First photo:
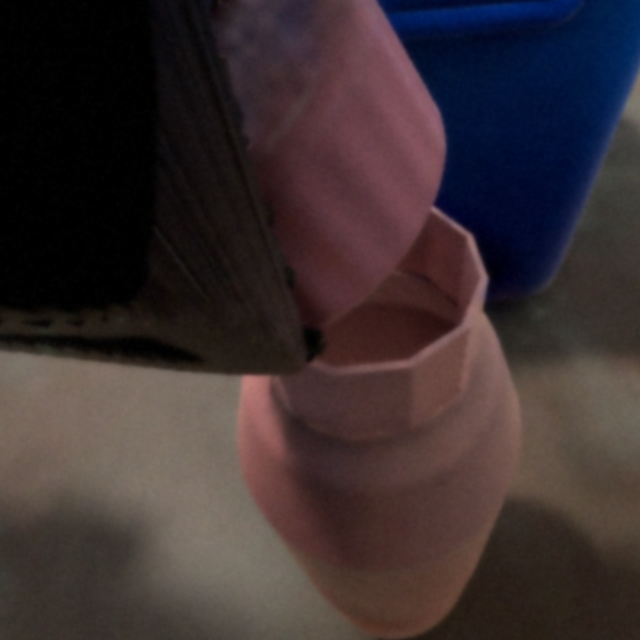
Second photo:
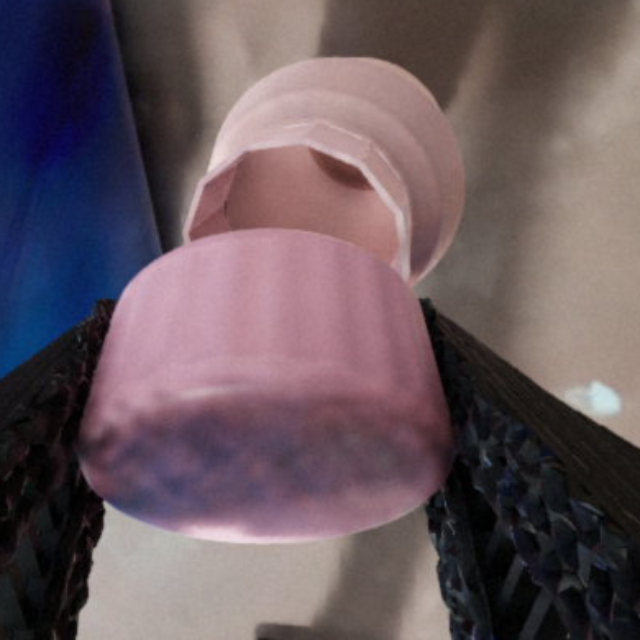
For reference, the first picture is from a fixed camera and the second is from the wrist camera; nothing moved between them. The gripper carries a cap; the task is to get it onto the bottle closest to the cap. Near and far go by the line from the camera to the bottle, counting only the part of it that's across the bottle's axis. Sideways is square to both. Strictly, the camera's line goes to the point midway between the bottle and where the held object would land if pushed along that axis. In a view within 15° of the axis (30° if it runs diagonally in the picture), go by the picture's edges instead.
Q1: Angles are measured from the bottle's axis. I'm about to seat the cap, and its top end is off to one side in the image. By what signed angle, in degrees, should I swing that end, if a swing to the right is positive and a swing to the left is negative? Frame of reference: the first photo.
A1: 29°
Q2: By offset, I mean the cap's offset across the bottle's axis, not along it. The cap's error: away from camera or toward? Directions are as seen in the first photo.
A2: Away from the camera.
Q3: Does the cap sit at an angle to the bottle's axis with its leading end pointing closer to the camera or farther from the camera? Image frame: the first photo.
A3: farther
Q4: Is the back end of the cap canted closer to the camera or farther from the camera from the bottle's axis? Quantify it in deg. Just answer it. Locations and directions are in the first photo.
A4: closer, 7 degrees
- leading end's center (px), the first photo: x=307, y=201
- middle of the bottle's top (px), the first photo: x=362, y=267
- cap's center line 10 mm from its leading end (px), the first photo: x=269, y=166
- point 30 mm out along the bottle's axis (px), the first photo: x=347, y=128
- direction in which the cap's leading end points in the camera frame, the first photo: [0.50, 0.48, 0.72]
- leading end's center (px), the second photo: x=269, y=327
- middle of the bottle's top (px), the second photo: x=290, y=252
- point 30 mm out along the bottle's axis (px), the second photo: x=246, y=323
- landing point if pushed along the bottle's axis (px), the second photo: x=289, y=290
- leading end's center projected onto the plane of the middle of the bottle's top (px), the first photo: x=320, y=265
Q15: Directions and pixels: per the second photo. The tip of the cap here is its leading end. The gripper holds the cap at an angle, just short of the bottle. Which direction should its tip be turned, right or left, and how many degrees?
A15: Right, 24 degrees
